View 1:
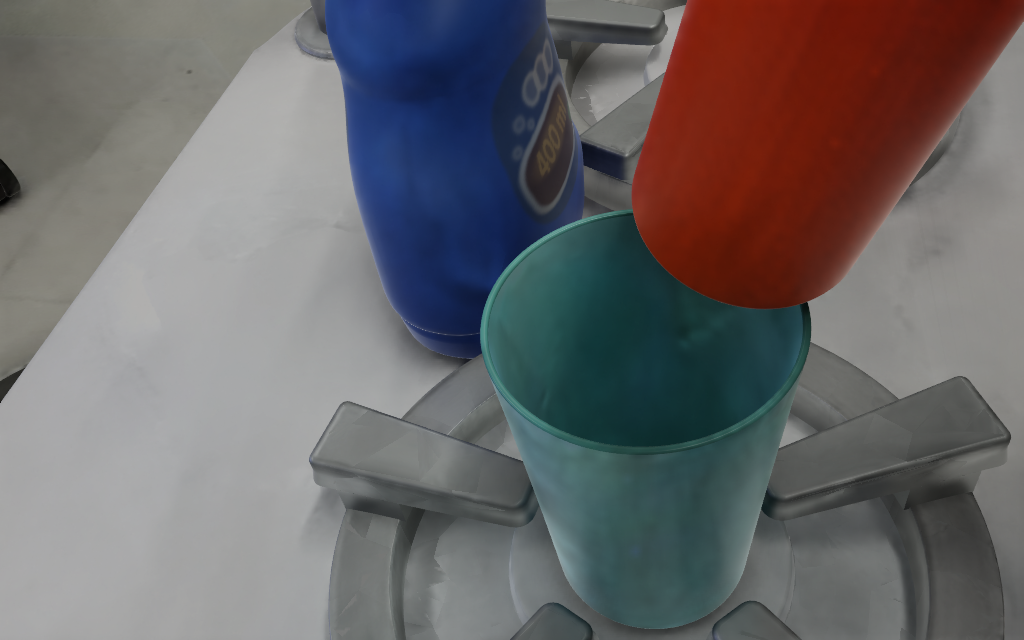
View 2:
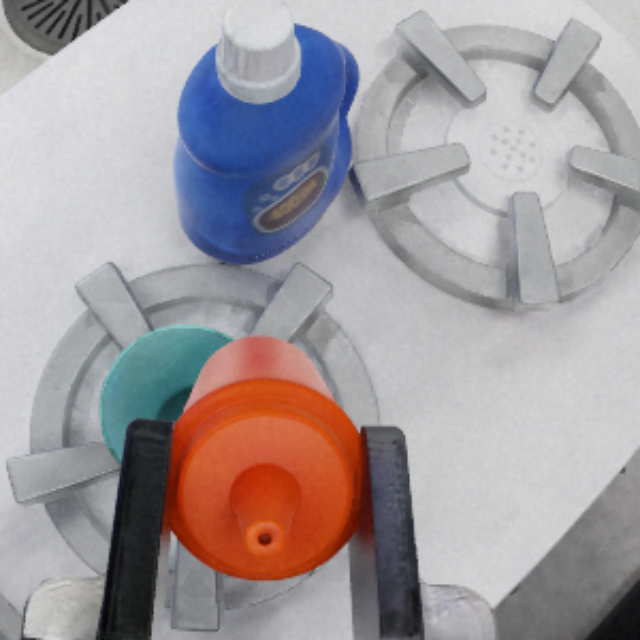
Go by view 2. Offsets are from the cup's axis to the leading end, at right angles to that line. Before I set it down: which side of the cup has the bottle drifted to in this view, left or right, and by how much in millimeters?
Right, 21 millimeters
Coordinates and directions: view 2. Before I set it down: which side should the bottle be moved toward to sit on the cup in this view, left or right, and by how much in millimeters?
Left, 21 millimeters
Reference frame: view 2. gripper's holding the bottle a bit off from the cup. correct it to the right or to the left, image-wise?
to the left
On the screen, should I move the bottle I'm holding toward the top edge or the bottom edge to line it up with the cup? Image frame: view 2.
bottom
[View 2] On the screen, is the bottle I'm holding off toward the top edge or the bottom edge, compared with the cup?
top
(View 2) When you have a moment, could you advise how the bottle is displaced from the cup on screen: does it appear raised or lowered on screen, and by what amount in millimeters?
Raised, 1 mm
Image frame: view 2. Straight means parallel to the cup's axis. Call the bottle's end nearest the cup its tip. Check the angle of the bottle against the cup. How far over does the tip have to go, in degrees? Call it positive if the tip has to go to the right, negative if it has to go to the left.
+1.6°
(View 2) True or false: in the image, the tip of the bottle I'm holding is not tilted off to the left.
False
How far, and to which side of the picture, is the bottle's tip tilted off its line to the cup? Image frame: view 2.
1.6° to the left
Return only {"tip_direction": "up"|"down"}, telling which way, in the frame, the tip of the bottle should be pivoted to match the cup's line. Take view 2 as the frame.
{"tip_direction": "down"}
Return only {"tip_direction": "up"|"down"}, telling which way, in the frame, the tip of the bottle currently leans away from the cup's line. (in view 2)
{"tip_direction": "up"}
